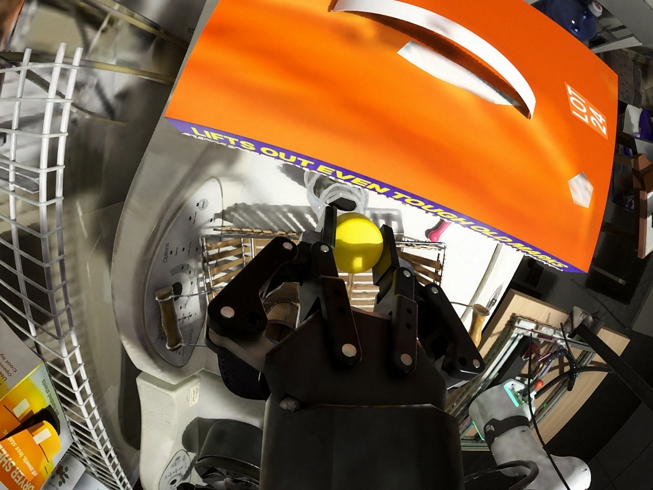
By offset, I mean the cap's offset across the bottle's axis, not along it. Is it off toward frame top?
No
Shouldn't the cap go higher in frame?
Yes
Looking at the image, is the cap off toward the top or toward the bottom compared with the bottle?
It's off toward the bottom of the image.
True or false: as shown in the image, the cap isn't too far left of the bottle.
True
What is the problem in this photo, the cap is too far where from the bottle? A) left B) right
B
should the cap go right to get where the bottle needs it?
no
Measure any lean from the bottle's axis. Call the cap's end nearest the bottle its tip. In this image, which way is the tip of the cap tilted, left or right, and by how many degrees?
Left, 8 degrees
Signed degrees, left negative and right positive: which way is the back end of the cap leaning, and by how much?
+8°
